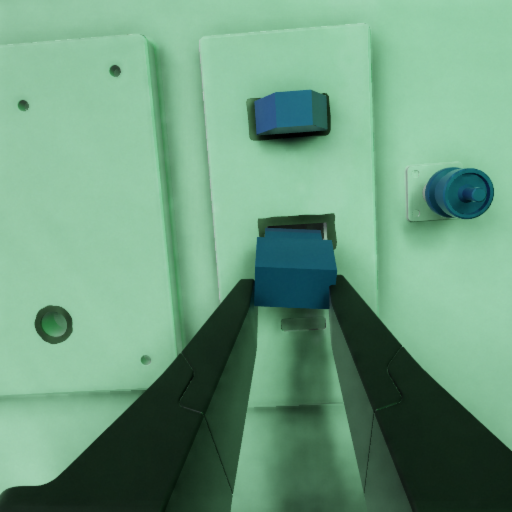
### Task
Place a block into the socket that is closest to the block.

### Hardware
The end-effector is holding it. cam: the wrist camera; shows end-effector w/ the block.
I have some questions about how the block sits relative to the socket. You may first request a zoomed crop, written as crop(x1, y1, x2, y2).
crop(230, 190, 340, 300)
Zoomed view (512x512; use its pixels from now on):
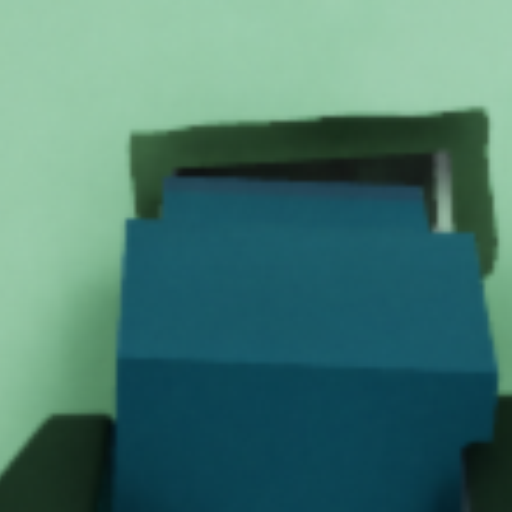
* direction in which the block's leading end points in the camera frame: [0.04, -0.50, 0.87]
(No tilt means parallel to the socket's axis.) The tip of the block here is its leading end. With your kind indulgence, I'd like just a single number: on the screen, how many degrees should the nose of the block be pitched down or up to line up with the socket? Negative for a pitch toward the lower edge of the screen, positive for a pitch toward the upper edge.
-21°
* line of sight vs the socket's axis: 8°
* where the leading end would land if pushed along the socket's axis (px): (288, 230)
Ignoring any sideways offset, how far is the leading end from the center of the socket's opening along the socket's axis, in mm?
Hard to tell when looking along the axis: about 0 to 10 mm. A look from the side would settle it.
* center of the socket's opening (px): (314, 234)
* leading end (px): (289, 235)
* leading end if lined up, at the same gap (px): (316, 238)
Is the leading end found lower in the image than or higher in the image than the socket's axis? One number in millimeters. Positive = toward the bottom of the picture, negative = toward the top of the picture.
0
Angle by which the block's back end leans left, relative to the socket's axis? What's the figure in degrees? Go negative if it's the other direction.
0
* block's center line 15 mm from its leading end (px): (295, 352)
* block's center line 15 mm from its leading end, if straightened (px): (298, 267)
